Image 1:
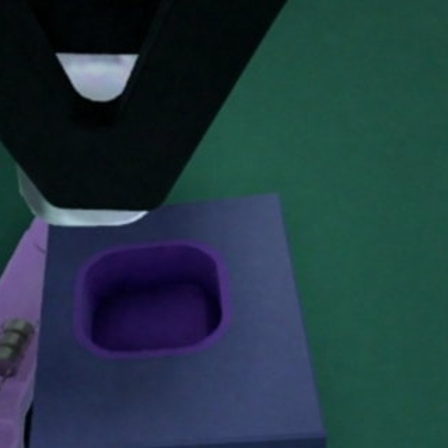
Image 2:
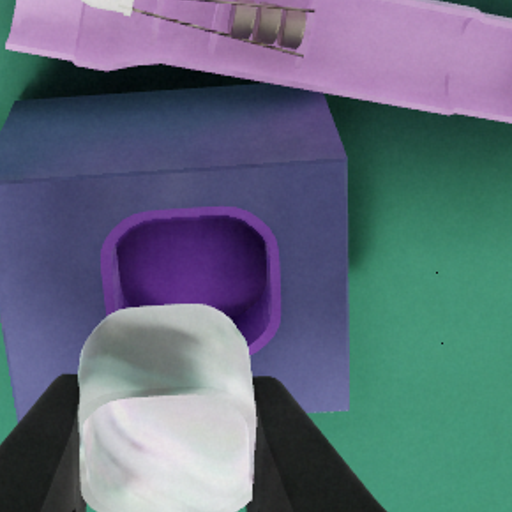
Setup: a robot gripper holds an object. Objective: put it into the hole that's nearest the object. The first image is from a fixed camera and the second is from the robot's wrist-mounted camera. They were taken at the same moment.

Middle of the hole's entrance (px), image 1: (150, 295)
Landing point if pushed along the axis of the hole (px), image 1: (115, 310)
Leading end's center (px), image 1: (91, 191)
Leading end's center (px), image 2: (167, 355)
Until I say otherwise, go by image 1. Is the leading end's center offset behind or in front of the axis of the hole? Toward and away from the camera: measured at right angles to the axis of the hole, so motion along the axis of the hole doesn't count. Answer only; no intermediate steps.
In front
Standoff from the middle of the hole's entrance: 25.8 mm
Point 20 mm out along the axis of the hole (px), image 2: (192, 366)
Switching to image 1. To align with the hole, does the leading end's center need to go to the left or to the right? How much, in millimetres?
6.0 mm right
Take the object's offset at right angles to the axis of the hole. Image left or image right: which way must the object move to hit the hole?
Image right
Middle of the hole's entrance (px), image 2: (191, 288)
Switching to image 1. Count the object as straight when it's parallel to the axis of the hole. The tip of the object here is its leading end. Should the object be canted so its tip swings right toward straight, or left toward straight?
Right
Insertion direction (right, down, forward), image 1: [0.18, 0.67, 0.72]
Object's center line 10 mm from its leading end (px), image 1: (89, 134)
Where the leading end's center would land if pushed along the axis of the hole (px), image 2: (170, 254)
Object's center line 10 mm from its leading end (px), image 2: (167, 415)
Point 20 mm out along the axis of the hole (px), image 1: (136, 205)
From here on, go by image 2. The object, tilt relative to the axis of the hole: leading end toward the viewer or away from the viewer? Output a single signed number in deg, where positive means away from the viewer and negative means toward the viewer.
-7
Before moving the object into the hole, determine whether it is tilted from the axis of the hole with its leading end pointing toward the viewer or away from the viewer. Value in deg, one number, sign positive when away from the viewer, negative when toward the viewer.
-7
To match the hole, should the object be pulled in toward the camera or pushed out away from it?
Pushed out
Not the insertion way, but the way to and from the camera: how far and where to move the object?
5.5 mm farther from the camera
